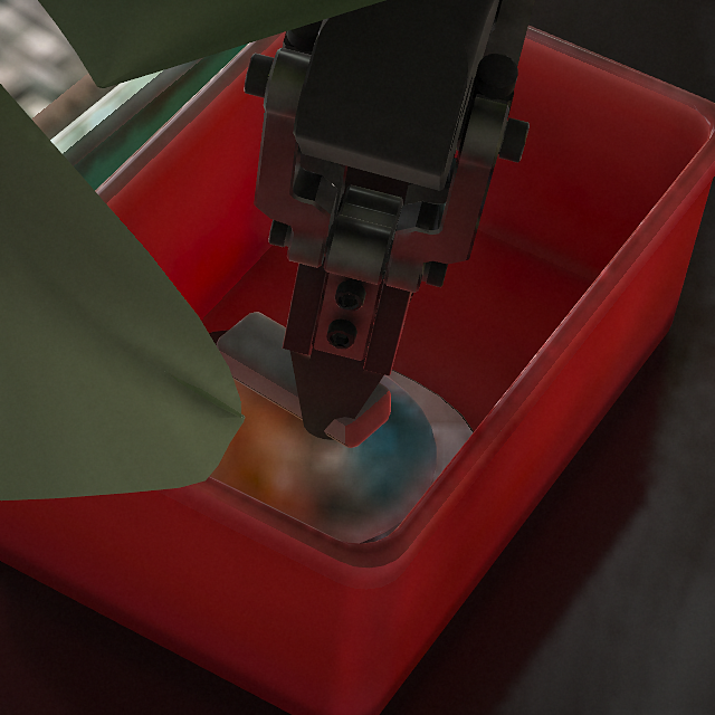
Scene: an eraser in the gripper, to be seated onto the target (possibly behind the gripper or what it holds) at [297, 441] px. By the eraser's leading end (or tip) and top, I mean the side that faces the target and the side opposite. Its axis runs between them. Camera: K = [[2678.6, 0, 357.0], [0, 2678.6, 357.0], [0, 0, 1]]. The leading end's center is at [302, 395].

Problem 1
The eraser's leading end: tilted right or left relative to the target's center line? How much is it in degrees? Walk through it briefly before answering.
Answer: Leading end at [302, 395]
10 mm back along its center line: [302, 358]
If it were straight, that would be at [305, 359]
The difference has a component of 2.8 px left
At about 5.19 px/mm, that's 2.8 / 5.19 = 0.5 mm
Its top leans asin(0.5 / 10) = 3° that way, so its leading end points right
=> right, 3°

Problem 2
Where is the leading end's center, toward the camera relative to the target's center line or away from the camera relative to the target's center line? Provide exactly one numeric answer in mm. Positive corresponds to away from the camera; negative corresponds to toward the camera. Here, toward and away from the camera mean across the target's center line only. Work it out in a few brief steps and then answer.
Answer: Leading end at [302, 395], target at [297, 441]
Gap along the axis ≈ 13.0 mm
Pushed straight on, it lands at [299, 440]
Its miss has a component of 1.0 px away from the camera
Scale that way ≈ 3.7 px/mm
Offset = 1.0 / 3.7 = 0.3 mm
=> +0.3

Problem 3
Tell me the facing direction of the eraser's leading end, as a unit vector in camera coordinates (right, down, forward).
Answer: [-0.01, 0.71, 0.70]

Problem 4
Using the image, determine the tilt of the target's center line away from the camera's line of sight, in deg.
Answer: 43°
